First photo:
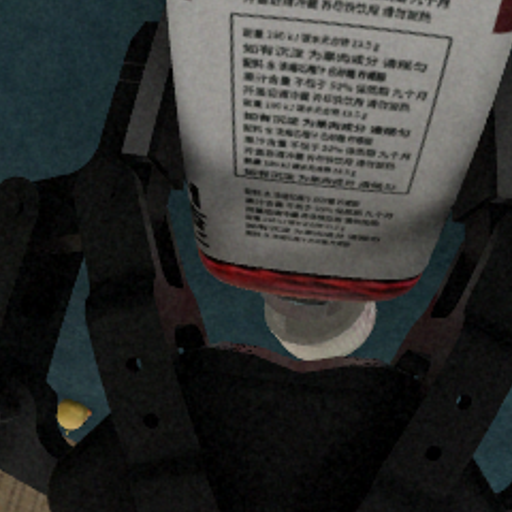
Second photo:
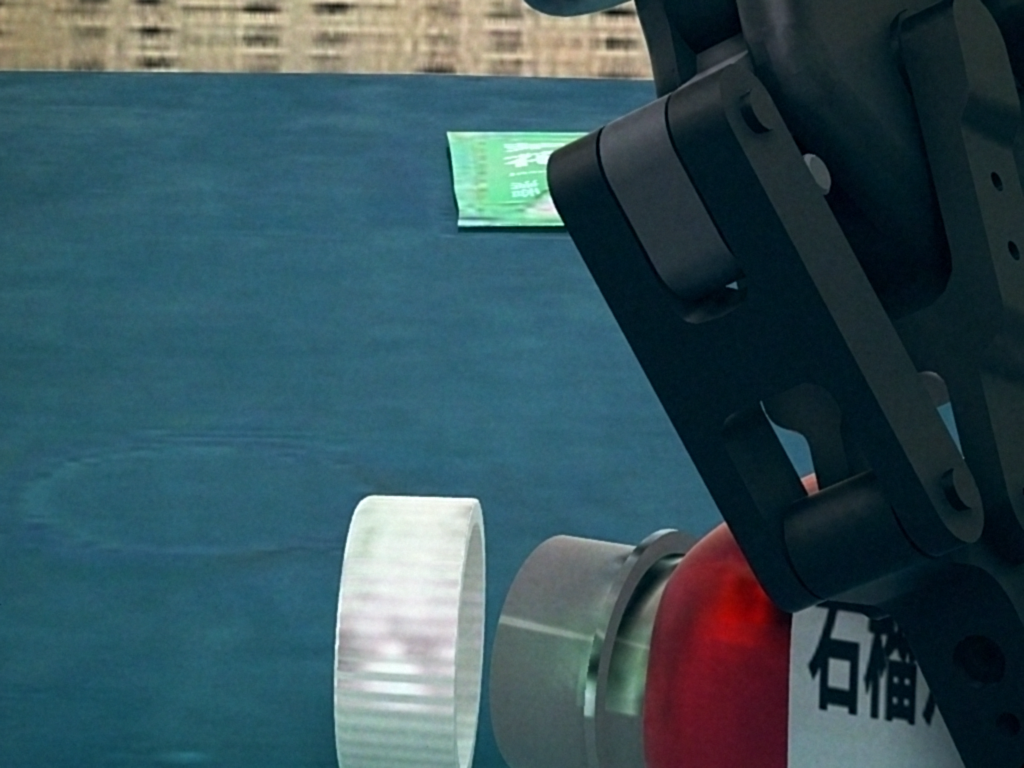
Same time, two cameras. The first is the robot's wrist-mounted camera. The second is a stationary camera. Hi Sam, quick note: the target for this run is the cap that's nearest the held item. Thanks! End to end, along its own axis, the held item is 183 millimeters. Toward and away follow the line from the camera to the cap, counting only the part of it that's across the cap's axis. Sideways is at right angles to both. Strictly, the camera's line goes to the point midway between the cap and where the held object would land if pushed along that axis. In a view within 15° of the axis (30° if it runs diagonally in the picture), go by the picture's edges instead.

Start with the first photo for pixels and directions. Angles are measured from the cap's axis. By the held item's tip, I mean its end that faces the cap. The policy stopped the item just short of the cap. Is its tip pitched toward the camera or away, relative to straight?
Its tip is pitched away from the camera.
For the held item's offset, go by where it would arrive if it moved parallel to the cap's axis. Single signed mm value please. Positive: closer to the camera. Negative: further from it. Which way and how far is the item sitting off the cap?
-0.7
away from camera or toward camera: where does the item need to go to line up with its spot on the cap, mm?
toward camera, 0.7 mm
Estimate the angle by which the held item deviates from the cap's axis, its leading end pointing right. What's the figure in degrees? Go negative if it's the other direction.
-19
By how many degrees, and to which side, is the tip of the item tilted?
19° to the left
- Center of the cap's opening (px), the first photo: [314, 297]
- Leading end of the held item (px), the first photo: [305, 280]
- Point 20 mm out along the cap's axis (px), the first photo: [296, 266]
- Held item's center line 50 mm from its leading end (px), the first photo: [318, 180]
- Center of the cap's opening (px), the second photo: [470, 647]
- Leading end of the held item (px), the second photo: [547, 655]
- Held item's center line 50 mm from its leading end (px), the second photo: [889, 713]
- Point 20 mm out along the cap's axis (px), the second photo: [617, 654]
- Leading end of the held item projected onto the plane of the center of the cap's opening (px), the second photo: [470, 651]
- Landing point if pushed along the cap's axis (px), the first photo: [314, 295]
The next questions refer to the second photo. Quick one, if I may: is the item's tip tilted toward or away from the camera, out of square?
Away
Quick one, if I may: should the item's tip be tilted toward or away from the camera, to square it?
Toward
